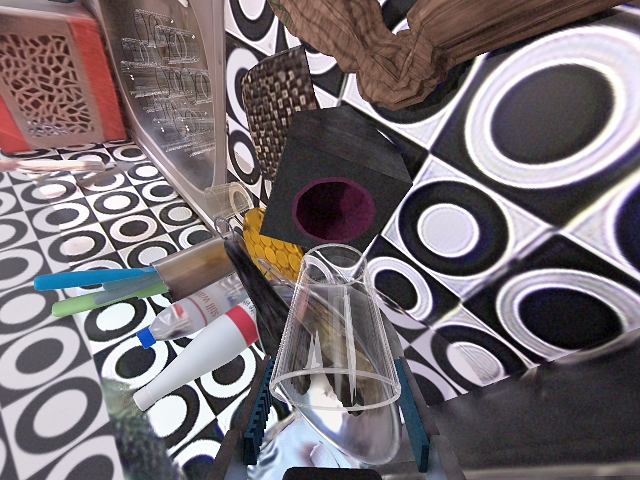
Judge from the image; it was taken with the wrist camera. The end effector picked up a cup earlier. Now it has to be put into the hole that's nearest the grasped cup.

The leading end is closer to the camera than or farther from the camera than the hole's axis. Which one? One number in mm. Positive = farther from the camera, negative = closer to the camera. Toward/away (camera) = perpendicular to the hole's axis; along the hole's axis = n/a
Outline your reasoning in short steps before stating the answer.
Leading end at [333, 266], hole at [332, 213]
Gap along the axis ≈ 31.9 mm
Pushed straight in, it lands at [333, 238]
Its miss has a component of 24.3 px farther from the camera
Scale that way ≈ 0.91 px/mm
Offset = 24.3 / 0.91 = 26.7 mm
Final answer: +26.7

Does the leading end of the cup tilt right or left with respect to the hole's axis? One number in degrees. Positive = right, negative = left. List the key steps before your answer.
Leading end at [333, 266]
50 mm back along its center line: [333, 326]
If it were straight, that would be at [333, 326]
The difference has a component of 0.2 px right
At about 1.56 px/mm, that's 0.2 / 1.56 = 0.1 mm
Its tail end leans asin(0.1 / 50) = 0° that way
Final answer: 0

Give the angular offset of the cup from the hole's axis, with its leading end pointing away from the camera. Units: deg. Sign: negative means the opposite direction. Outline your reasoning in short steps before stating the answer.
If it were straight, the cup would be seen about 50° from end-on
It's seen about 50° from end-on
Its tail end leans 50 - 50 = 0°
Final answer: 0
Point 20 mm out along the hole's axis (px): [332, 230]
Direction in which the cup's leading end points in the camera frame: [0.04, -0.70, 0.71]
